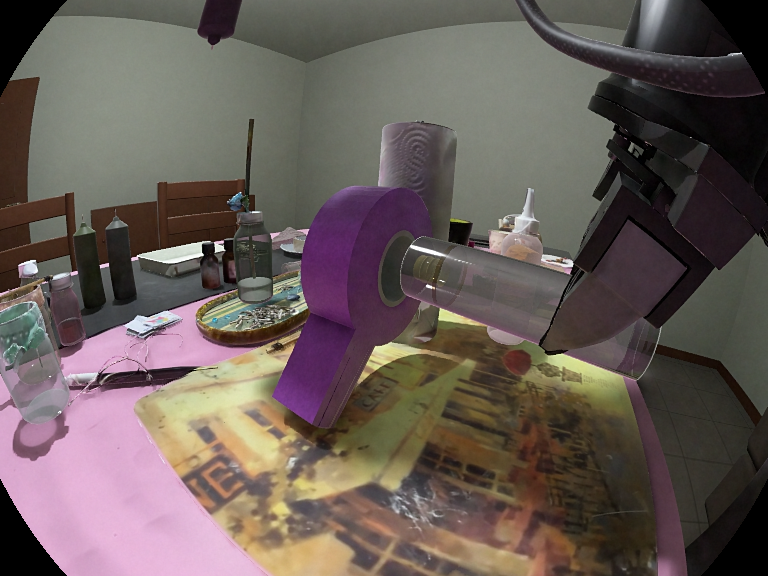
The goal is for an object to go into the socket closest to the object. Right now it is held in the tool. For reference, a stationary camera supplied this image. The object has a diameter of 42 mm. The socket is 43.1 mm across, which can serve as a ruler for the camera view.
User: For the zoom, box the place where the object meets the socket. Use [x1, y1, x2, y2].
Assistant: [340, 130, 630, 420]
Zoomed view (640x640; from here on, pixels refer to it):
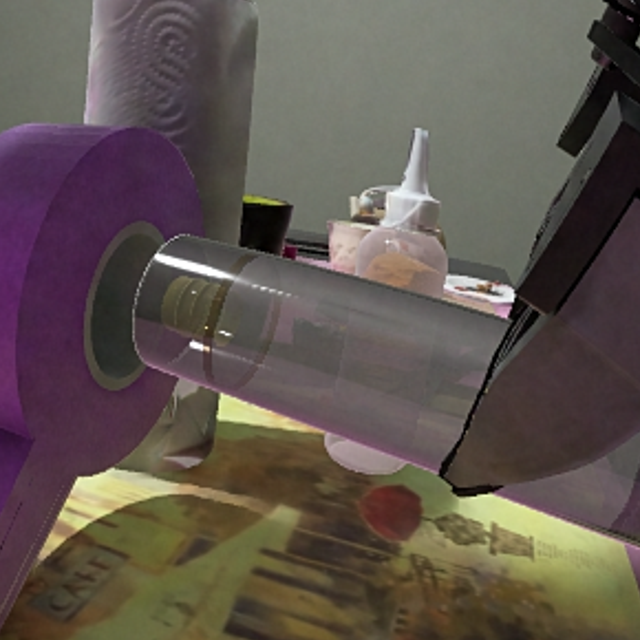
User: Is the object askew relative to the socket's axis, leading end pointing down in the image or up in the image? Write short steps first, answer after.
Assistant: Leading end at (174, 302)
50 mm back along its center line: (325, 348)
If it were straight, that would be at (333, 336)
The difference has a component of 13.3 px down in the image
At about 3.66 px/mm, that's 13.3 / 3.66 = 3.6 mm
Its tail end leans asin(3.6 / 50) = 4° that way, so its leading end points up in the image
Answer: up
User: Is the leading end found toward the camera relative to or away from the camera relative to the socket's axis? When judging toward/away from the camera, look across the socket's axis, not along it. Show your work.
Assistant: Leading end at (174, 302), socket at (132, 306)
Gap along the axis ≈ 6.3 mm
Pushed straight in, it lands at (156, 298)
Its miss has a component of 22.1 px away from the camera
Scale that way ≈ 1.52 px/mm
Offset = 22.1 / 1.52 = 14.5 mm
Answer: away
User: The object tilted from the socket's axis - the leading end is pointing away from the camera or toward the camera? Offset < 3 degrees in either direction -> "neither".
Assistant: away
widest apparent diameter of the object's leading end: 137 px
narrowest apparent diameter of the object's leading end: 72 px
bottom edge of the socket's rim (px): (116, 379)
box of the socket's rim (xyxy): [91, 233, 166, 379]
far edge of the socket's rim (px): (163, 312)
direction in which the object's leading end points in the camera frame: [-0.75, -0.28, 0.59]
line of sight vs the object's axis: 59 degrees
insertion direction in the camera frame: [-0.84, -0.22, 0.50]
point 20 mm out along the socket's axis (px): (194, 320)
